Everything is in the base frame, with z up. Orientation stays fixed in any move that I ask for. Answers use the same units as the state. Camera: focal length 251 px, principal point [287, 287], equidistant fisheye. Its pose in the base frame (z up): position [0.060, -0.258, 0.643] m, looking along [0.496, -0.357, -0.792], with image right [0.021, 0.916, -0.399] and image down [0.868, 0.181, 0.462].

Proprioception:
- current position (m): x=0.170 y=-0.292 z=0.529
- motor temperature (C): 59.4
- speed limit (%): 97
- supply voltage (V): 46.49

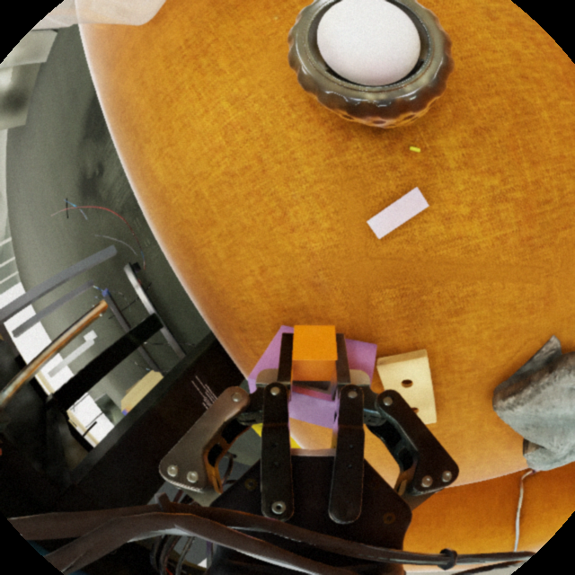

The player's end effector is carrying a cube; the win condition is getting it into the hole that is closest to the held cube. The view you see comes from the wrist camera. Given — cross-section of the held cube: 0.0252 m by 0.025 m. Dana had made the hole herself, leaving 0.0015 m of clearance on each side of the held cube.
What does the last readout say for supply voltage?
46.49 V
